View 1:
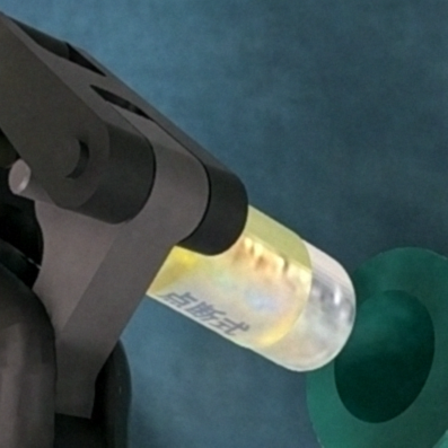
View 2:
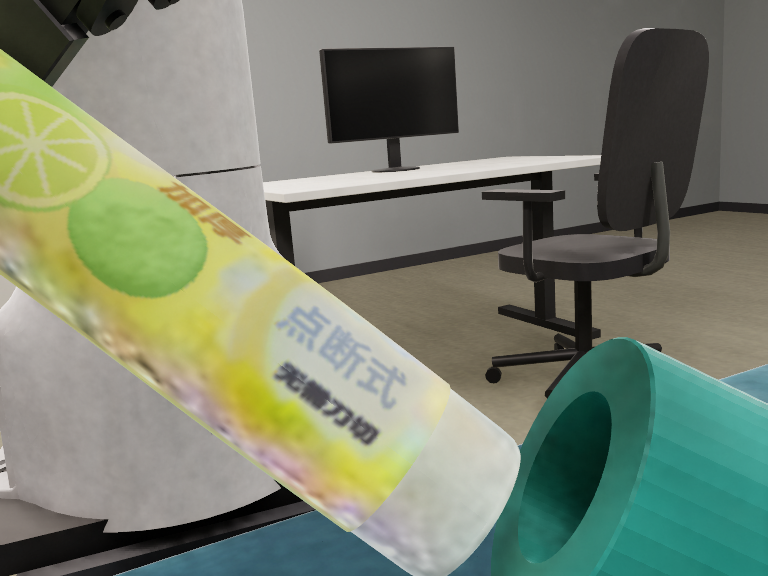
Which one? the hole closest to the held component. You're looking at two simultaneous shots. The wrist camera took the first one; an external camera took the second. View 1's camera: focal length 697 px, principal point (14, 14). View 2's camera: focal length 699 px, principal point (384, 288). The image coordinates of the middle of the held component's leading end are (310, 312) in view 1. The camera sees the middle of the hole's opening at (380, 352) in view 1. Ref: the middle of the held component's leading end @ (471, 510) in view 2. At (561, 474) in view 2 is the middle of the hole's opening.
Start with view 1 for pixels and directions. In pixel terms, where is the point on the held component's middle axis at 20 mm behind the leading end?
(261, 285)

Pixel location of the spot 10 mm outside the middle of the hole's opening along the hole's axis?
(351, 335)

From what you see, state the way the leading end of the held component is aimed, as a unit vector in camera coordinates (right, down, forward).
[0.83, 0.51, 0.23]

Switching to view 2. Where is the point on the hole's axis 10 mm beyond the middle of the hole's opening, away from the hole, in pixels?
(519, 454)

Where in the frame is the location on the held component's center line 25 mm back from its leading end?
(378, 441)

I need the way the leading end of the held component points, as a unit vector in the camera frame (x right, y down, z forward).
[0.80, 0.60, 0.03]

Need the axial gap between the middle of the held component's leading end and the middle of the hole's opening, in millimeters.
14.5

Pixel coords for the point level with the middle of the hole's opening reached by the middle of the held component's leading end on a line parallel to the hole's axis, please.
(532, 538)

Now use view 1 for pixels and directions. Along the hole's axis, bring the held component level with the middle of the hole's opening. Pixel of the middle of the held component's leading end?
(350, 335)

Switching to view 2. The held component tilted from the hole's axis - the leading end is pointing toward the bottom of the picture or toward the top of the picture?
down

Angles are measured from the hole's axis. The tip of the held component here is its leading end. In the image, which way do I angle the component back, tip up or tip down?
Tip up

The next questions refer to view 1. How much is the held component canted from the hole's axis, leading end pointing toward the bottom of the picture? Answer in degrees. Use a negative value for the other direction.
0

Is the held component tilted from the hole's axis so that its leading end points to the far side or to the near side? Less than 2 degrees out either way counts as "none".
far side

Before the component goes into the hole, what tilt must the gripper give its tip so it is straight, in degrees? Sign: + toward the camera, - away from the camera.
+12°
